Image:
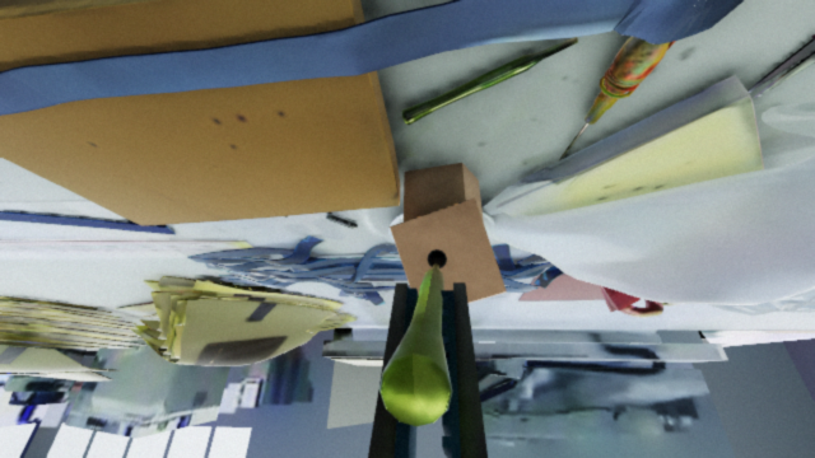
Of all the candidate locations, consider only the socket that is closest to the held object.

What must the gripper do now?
It's lined up and straight, so guide it straight in.
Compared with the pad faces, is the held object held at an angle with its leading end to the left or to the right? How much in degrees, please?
left, 1°
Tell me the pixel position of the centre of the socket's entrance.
(437, 259)
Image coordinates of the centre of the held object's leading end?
(435, 267)
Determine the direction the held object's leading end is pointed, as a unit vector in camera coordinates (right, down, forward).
[0.13, -0.05, 0.99]
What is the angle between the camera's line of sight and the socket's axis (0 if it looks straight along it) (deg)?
8°
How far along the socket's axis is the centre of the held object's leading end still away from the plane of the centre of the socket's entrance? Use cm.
Unclear when looking along the axis: roughly 2 to 3.8 cm. A side view would help.
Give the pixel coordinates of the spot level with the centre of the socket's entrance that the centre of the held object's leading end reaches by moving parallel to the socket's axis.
(436, 259)
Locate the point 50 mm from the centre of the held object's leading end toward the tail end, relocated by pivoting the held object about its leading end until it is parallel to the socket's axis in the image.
(432, 294)
